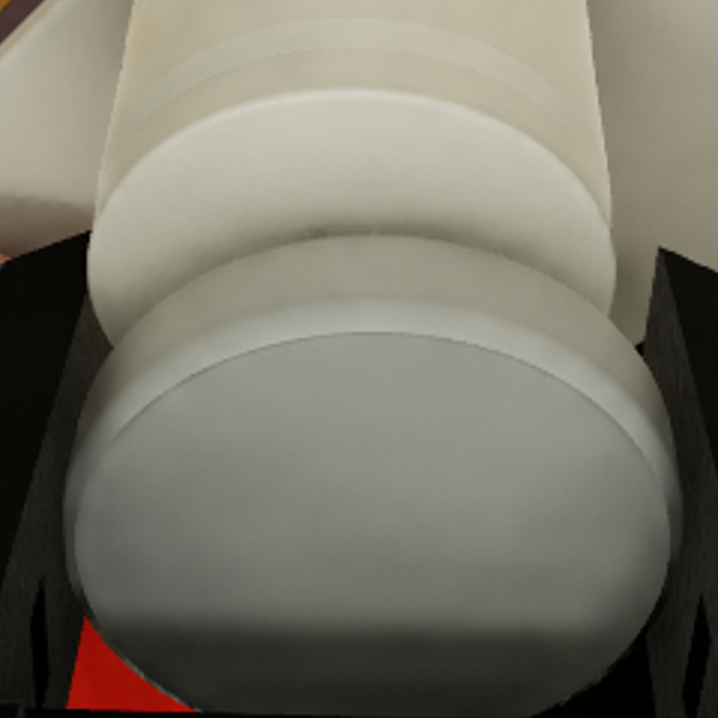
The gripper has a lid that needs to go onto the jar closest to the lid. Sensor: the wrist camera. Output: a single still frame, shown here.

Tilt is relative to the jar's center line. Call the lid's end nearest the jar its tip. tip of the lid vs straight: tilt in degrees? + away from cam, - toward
+8°

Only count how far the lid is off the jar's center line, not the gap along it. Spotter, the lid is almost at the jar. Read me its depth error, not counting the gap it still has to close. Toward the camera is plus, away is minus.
-12.7 mm

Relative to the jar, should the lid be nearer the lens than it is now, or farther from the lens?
Nearer

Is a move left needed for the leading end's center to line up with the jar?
Yes

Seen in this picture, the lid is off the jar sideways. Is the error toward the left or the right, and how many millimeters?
Toward the right, 2.1 mm

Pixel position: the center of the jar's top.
(352, 292)

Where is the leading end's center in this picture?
(376, 466)

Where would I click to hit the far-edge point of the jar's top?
(350, 458)

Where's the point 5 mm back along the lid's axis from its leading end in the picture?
(374, 517)

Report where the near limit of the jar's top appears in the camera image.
(356, 91)

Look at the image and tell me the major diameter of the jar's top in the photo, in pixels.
527 px

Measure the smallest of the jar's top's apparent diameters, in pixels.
357 px

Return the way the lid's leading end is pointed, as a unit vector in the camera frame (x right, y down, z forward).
[-0.02, -0.49, 0.87]

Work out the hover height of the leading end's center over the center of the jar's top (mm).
6.0 mm

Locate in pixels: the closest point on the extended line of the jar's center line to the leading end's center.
(350, 355)

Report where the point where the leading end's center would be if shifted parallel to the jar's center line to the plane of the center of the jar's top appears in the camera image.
(377, 402)

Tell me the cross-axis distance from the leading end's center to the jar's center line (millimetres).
12.9 mm
